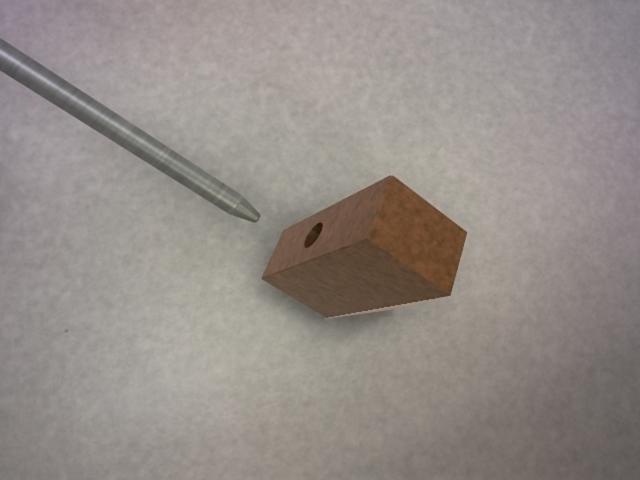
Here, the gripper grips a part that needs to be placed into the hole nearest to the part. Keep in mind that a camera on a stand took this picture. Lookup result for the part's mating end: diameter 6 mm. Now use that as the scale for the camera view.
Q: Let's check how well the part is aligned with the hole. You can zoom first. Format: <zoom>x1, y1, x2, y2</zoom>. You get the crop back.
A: <zoom>110, 80, 340, 310</zoom>
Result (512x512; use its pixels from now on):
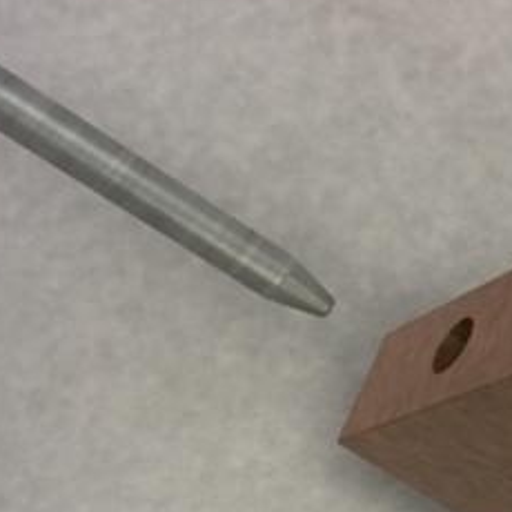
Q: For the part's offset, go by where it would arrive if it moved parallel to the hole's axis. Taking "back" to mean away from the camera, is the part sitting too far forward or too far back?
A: too far forward
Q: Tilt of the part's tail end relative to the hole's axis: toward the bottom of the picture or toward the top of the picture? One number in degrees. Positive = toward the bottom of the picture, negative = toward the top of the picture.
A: 0.1
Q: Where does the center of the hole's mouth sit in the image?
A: (452, 345)
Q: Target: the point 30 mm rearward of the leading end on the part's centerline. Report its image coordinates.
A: (103, 164)
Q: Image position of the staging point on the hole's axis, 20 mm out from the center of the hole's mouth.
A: (323, 260)
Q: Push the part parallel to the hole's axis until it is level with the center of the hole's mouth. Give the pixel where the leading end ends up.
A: (443, 382)
